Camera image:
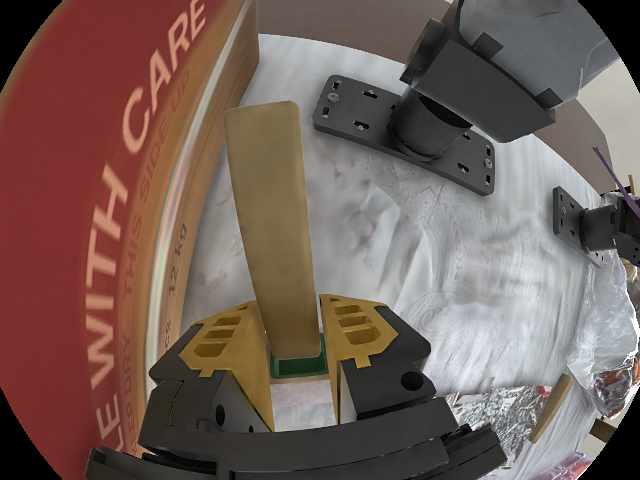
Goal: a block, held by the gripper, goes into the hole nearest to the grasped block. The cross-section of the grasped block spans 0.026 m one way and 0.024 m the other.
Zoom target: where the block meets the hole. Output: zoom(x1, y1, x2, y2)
zoom(180, 200, 420, 440)
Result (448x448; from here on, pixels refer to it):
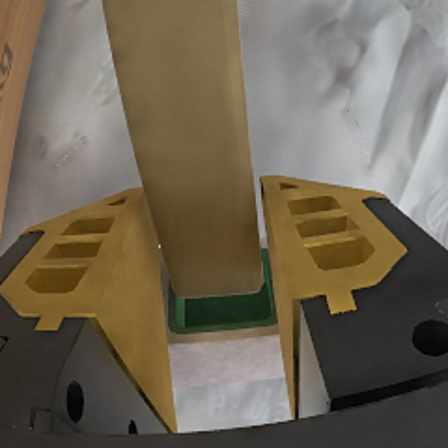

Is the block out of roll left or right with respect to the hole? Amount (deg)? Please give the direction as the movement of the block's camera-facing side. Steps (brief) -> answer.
Across its leading end, its midline runs from x=178, y=271 to x=259, y=265
Matched to the hole, that would run from x=178, y=272 to x=259, y=264
So it's rolled about 2° left
=> 2° left

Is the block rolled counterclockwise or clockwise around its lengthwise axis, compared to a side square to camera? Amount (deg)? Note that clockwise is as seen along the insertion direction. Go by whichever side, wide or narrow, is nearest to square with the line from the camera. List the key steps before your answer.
Across its leading end, its midline runs from x=178, y=271 to x=259, y=265
Square to the camera, that would run from x=178, y=275 to x=259, y=261
So it's rolled about 7° clockwise
=> 7° clockwise

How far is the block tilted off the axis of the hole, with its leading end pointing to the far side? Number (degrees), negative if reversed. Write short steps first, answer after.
Leading end at x=218, y=269
50 mm back along its center line: x=193, y=130
If it were straight, that would be at x=194, y=133
The difference has a component of 3.0 px to the far side
At about 2.28 px/mm, that's 3.0 / 2.28 = 1.3 mm
Its back end leans asin(1.3 / 50) = 1° that way, so its leading end points to the near side
=> -1

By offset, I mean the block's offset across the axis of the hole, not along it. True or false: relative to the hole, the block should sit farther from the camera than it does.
False

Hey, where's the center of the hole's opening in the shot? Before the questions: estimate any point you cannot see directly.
x=222, y=288

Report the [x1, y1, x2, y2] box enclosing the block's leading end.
[176, 238, 263, 301]

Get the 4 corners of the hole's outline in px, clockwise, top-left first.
x=177, y=260, x=264, y=252, x=274, y=318, x=176, y=327

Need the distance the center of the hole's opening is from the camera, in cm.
14.2 cm

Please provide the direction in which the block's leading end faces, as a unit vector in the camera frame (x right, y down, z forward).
[0.07, 0.90, 0.42]

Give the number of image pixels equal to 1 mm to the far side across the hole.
2.5

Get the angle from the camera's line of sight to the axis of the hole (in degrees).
37

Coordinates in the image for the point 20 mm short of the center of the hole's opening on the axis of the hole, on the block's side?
x=214, y=246

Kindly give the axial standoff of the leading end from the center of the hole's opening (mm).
5.1

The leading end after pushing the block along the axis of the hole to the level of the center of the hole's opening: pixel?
x=221, y=279

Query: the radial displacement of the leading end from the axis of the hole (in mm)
3.9
